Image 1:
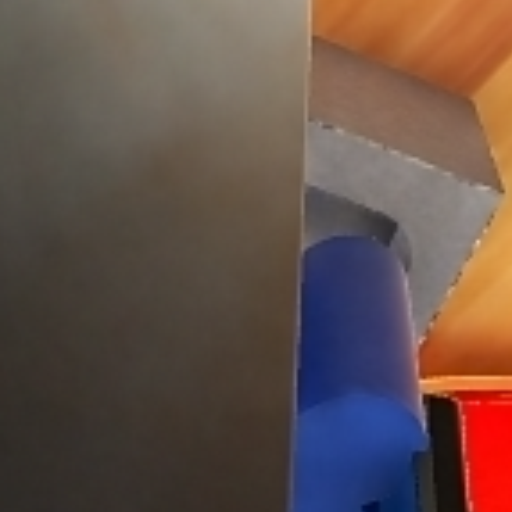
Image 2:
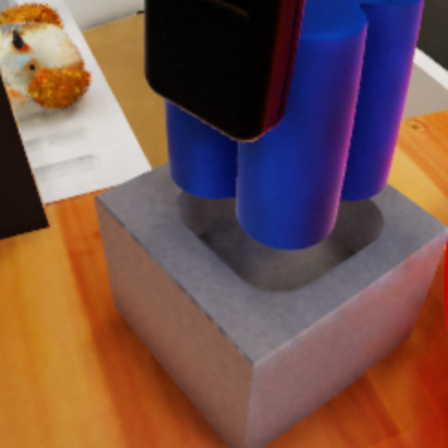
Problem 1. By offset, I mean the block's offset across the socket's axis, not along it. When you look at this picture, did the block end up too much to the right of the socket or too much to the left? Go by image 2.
left
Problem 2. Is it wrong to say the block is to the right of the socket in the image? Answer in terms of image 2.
Yes
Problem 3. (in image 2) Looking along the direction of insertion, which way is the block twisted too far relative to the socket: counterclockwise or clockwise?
counterclockwise
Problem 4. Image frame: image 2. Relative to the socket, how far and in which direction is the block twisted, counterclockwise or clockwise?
It's twisted 7° counterclockwise.
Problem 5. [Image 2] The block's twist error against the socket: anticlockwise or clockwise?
The twist error is anticlockwise.
